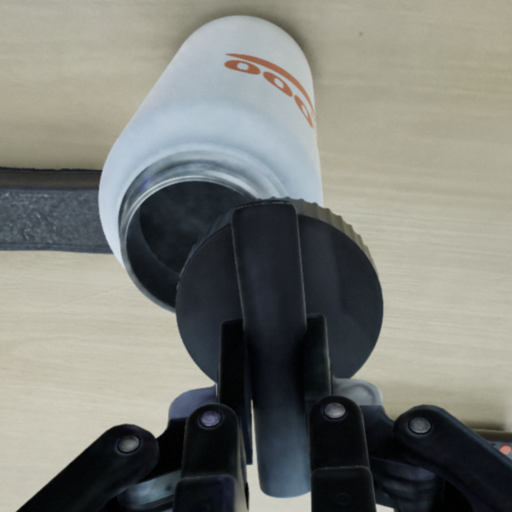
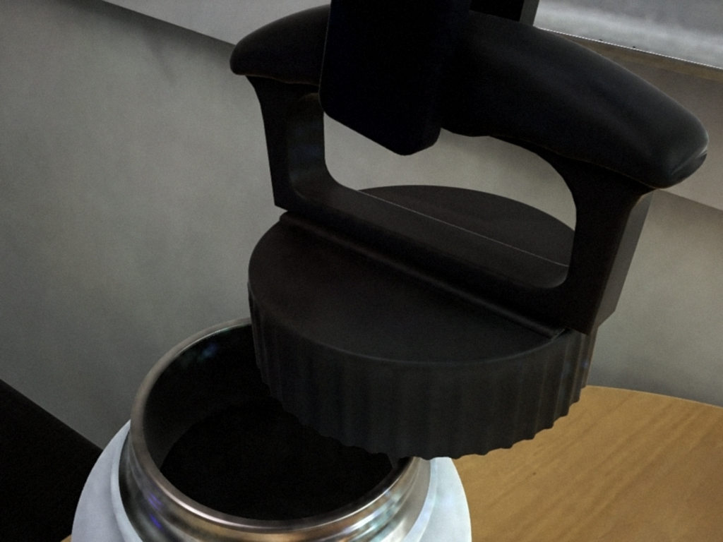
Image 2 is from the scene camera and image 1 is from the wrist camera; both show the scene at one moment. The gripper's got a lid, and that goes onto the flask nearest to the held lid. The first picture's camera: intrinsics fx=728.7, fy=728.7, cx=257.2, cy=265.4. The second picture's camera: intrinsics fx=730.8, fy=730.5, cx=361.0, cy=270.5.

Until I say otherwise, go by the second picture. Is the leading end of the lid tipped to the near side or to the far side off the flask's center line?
Near side
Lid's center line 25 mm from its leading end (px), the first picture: (278, 319)
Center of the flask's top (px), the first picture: (199, 250)
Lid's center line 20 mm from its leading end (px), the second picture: (423, 258)
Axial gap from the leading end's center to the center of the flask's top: 9.0 mm

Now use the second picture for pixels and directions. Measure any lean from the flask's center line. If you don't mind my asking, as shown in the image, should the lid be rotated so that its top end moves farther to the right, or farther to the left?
Its top end should move 5.5° farther to the right.
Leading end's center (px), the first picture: (279, 290)
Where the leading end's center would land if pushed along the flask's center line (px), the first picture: (280, 277)

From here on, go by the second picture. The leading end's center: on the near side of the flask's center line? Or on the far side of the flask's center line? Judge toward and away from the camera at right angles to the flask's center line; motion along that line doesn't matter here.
Far side

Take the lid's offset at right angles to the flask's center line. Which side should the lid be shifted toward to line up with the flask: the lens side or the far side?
the lens side
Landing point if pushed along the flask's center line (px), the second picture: (415, 371)
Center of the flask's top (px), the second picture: (278, 404)
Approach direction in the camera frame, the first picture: [0.04, -0.47, 0.88]
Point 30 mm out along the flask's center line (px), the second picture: (281, 288)
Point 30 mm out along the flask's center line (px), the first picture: (189, 292)
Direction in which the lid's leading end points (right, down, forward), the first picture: [0.04, -0.34, 0.94]
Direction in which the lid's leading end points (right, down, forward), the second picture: [0.01, 0.86, 0.52]
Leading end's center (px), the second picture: (420, 340)

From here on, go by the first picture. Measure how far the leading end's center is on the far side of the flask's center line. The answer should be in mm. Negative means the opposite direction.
6.6

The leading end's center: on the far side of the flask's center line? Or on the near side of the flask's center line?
Far side
